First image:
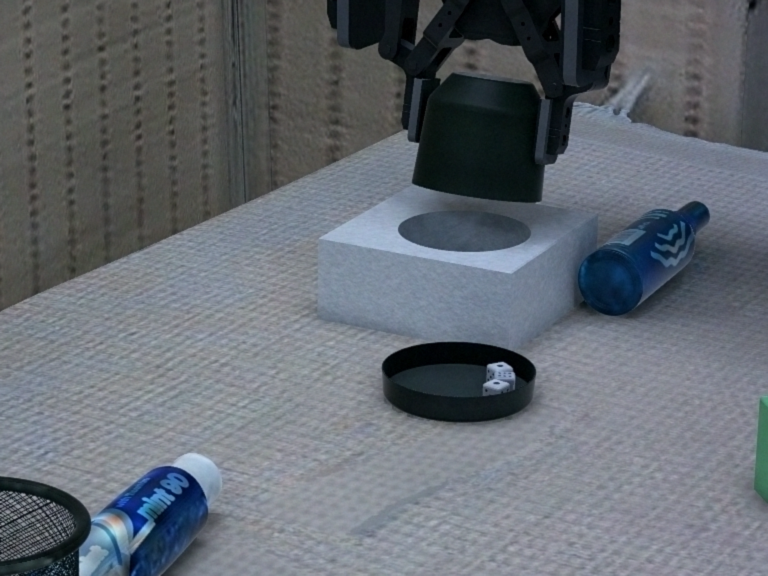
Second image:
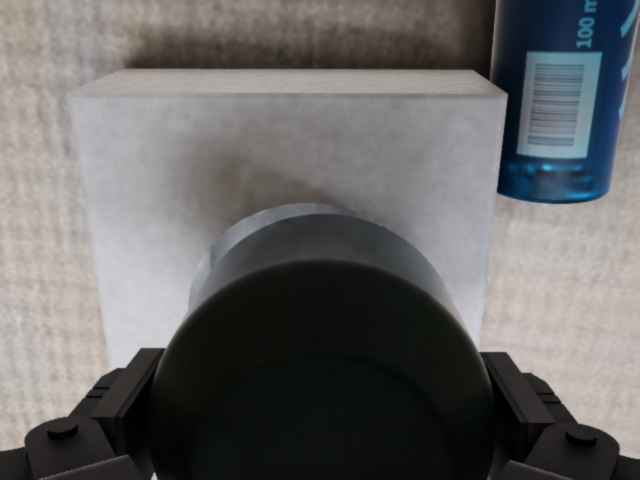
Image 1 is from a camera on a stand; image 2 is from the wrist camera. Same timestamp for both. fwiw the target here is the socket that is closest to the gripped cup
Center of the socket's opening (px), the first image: (464, 230)
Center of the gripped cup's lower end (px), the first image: (476, 191)
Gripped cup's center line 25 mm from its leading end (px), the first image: (482, 148)
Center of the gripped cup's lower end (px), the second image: (323, 348)
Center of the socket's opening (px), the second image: (309, 318)
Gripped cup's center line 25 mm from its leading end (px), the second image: (322, 384)
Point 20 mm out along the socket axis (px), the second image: (306, 352)
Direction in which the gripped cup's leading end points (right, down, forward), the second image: [0.01, -0.17, 0.99]
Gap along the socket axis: 24 mm
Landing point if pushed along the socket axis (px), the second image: (325, 307)
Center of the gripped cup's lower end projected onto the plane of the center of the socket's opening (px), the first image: (475, 230)
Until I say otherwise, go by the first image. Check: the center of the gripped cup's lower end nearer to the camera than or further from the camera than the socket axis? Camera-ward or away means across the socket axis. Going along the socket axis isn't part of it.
Further
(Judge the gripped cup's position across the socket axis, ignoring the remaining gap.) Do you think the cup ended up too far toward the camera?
No
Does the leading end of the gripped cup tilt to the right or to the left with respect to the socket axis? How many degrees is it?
Left, 6°
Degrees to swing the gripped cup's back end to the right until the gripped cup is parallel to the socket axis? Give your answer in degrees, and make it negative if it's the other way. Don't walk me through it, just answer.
-6
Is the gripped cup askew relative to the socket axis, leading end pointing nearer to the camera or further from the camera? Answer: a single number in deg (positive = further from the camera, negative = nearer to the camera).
-11
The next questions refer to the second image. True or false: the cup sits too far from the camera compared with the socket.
False
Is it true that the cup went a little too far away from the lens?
No
